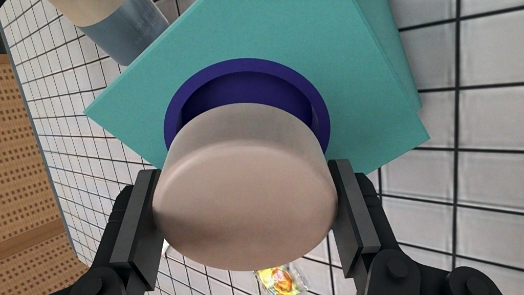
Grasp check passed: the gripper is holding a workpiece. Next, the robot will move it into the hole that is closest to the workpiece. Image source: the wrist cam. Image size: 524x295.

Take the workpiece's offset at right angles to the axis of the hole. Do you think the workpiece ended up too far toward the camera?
No
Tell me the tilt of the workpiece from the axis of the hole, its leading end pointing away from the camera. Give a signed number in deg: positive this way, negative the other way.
-1
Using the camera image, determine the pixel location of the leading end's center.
[246, 171]
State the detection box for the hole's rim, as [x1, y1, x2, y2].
[175, 71, 319, 192]
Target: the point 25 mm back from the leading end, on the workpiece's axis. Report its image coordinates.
[246, 218]
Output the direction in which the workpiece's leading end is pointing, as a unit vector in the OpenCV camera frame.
[-0.05, -0.58, 0.81]
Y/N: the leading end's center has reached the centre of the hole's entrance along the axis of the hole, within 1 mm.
No
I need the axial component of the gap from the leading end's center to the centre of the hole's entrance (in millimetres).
22.4 mm
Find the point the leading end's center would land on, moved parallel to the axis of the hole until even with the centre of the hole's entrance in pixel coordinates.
[245, 141]
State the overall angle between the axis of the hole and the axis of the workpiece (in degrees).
1°
